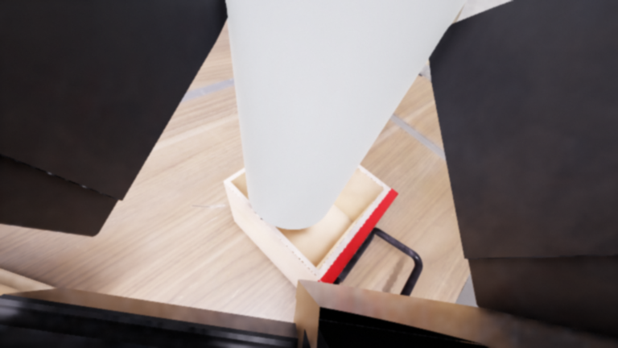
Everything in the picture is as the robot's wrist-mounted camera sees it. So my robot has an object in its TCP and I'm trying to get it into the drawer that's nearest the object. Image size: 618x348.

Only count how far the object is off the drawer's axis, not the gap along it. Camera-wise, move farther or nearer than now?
Farther
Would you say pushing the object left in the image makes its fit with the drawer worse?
Yes
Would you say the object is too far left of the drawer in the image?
Yes
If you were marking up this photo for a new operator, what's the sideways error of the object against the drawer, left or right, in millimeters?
Left, 16 mm
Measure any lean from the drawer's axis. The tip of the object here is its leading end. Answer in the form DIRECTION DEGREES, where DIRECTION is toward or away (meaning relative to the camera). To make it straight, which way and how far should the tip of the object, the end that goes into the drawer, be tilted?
away 6
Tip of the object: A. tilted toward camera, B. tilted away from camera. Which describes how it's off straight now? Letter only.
A
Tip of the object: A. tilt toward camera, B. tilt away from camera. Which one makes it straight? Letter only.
B
